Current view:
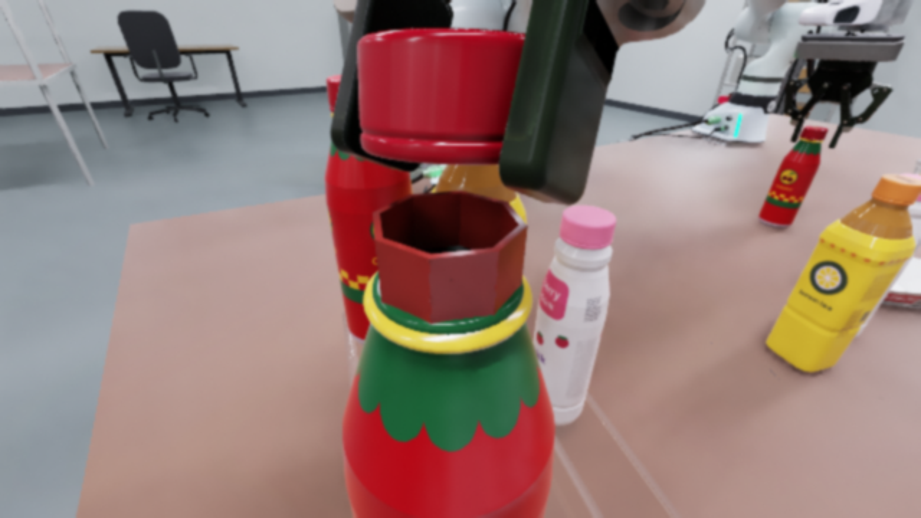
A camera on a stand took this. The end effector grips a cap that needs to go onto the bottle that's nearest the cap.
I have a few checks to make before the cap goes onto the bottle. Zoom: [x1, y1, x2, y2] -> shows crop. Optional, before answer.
[220, 0, 600, 380]
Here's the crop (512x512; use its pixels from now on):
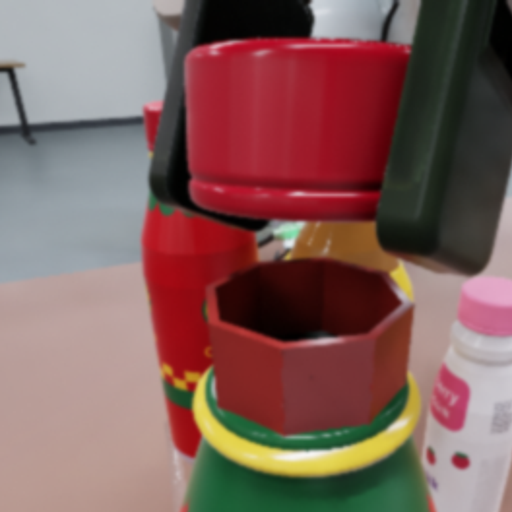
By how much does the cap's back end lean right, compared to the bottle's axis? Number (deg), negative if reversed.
1
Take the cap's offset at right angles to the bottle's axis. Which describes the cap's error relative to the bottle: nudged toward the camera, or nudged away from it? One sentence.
It's nudged away from the camera.
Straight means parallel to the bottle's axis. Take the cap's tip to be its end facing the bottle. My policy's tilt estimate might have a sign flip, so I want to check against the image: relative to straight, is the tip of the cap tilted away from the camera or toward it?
The tip is tilted toward the camera.
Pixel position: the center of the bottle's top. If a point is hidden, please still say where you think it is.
(307, 295)
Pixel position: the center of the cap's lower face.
(318, 204)
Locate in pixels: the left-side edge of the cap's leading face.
(193, 201)
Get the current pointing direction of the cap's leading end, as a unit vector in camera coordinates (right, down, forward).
[-0.03, 0.93, 0.37]
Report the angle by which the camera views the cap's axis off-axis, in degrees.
83°
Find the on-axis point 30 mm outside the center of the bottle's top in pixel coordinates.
(305, 59)
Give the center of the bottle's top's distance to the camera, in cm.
7.8 cm
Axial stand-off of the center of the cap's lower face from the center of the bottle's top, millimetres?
11.2 mm
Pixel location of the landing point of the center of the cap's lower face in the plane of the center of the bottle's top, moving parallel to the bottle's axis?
(318, 276)
